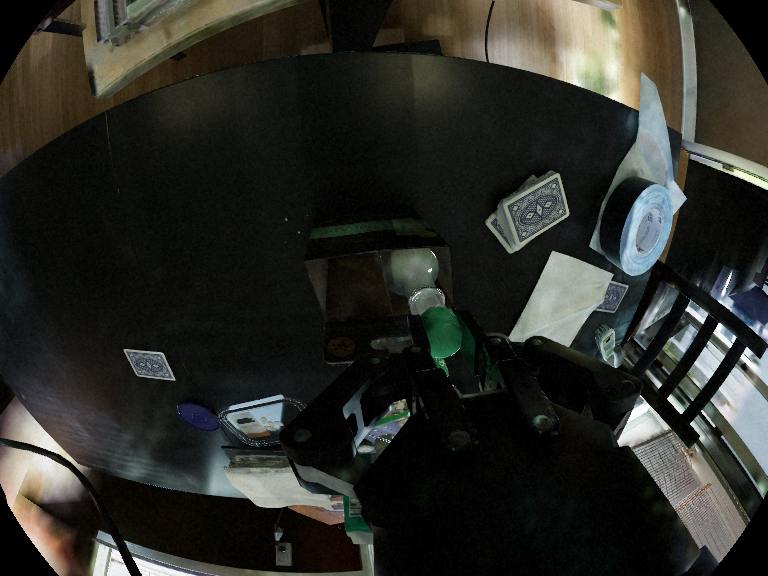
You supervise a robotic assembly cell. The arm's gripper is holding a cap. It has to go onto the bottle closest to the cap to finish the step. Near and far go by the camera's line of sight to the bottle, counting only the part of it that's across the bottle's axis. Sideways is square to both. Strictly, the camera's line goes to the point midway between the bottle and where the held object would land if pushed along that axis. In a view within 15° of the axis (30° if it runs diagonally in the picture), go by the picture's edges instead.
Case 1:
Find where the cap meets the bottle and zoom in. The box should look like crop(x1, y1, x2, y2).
crop(400, 260, 500, 360)
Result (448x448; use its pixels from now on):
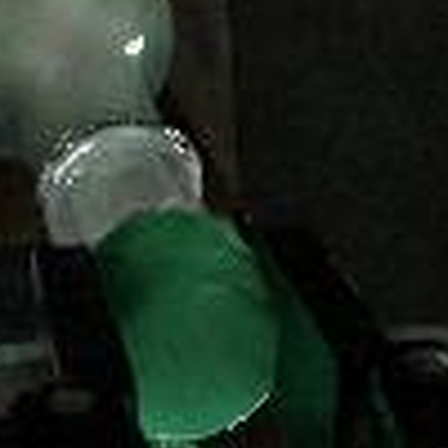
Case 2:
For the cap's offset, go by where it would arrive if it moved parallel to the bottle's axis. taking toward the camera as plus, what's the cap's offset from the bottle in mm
+4.1 mm
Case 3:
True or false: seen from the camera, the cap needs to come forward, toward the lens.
False
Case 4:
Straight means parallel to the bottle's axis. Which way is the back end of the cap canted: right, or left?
It's canted left.
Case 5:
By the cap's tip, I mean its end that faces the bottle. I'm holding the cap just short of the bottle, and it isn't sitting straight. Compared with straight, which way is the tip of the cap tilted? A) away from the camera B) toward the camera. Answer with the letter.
A
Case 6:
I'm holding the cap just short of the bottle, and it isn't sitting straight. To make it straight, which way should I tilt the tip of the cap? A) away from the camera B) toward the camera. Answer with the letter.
B
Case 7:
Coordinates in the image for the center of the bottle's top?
x=149, y=256
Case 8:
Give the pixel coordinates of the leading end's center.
x=165, y=289
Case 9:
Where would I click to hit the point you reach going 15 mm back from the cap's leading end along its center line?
x=186, y=352
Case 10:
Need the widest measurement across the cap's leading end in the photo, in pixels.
183 px
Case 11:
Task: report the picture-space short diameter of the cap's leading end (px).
149 px
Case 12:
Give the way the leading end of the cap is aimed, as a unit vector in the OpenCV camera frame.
[-0.03, -0.43, 0.90]
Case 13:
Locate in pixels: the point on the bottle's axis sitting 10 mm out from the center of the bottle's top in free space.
x=168, y=297
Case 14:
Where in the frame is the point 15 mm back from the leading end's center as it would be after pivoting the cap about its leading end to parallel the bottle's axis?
x=198, y=359
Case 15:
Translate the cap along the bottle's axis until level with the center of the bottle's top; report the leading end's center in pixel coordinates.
x=141, y=236
